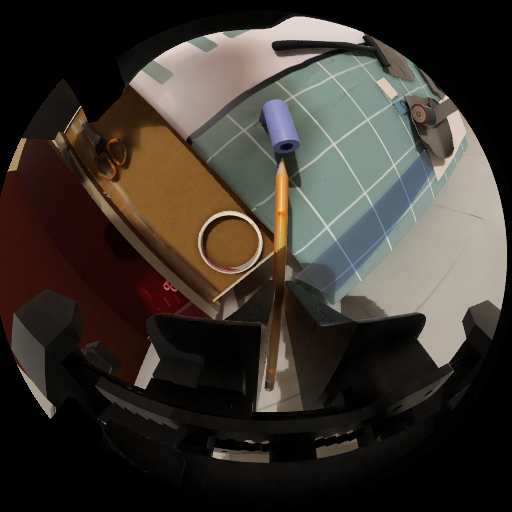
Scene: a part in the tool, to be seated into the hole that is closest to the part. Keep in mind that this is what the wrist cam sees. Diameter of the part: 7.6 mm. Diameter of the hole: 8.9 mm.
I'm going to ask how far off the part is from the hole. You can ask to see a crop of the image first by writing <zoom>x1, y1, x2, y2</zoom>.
<zoom>230, 110, 330, 210</zoom>
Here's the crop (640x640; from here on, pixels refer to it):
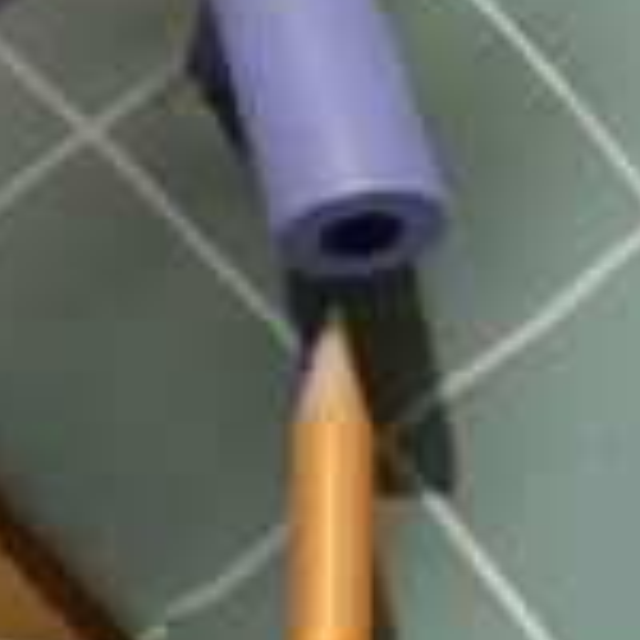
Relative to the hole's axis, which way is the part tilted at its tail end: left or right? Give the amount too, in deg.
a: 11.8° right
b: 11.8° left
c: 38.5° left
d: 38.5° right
b
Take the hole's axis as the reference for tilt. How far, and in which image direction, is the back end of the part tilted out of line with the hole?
11.8° to the left
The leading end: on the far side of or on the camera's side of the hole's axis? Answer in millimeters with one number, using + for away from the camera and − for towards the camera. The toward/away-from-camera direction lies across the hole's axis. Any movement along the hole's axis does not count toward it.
3.0
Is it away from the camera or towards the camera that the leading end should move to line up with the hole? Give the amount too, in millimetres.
towards, 3.0 mm
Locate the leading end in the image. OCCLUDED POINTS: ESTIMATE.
(332, 302)
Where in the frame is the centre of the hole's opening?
(362, 236)
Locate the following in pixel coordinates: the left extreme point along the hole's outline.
(318, 245)
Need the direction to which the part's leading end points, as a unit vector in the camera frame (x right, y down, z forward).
[0.04, -1.00, -0.09]
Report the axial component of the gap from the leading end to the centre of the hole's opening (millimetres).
5.3 mm
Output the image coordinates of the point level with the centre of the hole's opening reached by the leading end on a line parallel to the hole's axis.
(321, 258)
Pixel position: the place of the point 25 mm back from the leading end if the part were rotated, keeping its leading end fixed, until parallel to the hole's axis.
(385, 534)
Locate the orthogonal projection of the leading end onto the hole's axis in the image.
(374, 280)
